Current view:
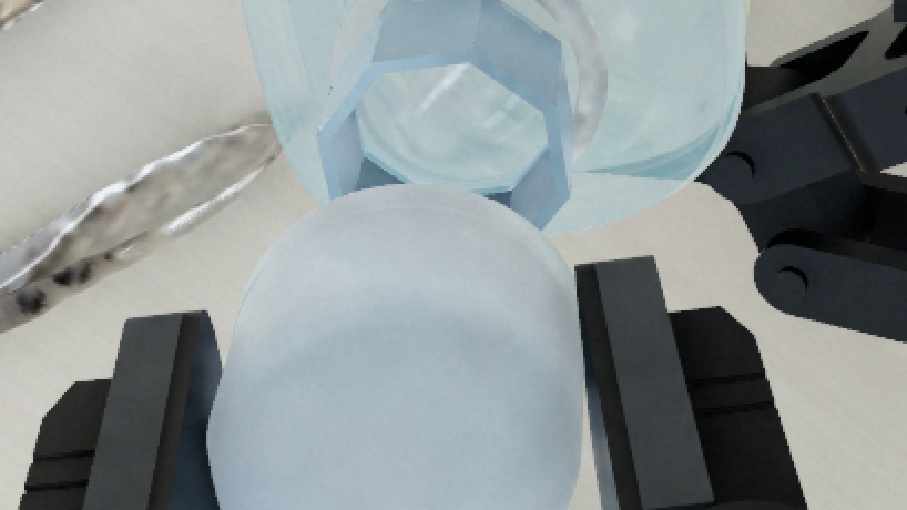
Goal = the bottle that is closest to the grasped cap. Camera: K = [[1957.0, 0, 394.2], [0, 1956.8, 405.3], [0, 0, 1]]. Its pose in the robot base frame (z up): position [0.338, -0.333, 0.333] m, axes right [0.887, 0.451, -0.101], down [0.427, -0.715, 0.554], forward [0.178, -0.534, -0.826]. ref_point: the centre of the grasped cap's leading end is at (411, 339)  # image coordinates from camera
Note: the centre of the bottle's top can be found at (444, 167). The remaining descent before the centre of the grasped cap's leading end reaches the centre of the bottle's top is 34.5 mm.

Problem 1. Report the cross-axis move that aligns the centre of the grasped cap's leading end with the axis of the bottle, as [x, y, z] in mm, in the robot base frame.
[0.1, 0.3, 0.0]
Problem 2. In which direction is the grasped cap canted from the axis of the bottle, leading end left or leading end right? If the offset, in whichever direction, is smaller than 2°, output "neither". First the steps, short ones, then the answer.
Leading end at (411, 339)
20 mm back along its center line: (413, 463)
If it were straight, that would be at (388, 466)
The difference has a component of 23.7 px right
At about 12.05 px/mm, that's 23.7 / 12.05 = 2.0 mm
Its tail end leans asin(2.0 / 20) = 6° that way, so its leading end points left
Final answer: left
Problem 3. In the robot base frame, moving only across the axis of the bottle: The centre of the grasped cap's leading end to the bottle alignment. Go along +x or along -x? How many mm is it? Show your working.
Move right ≈ 0.2 mm, along [0.95, 0.32, 0.00]
Move farther from the camera ≈ -0.2 mm, along [0.32, -0.95, 0.00]
x: 0.2 × 0.95 + -0.2 × 0.32 = 0.1 mm
Final answer: +x, 0.1 mm
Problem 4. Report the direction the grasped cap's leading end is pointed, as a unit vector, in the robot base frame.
[-0.08, -0.07, -0.99]
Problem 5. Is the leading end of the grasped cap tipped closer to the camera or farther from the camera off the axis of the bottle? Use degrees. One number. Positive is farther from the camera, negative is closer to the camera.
2
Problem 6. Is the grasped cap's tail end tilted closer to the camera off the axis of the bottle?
yes
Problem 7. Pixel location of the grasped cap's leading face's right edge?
(583, 361)
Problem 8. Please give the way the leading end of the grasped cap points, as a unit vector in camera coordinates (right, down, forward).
[0.00, -0.54, 0.84]
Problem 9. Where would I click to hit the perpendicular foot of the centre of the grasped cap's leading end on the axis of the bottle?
(413, 338)
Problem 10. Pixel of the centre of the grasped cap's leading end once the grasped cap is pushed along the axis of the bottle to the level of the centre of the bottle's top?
(441, 168)
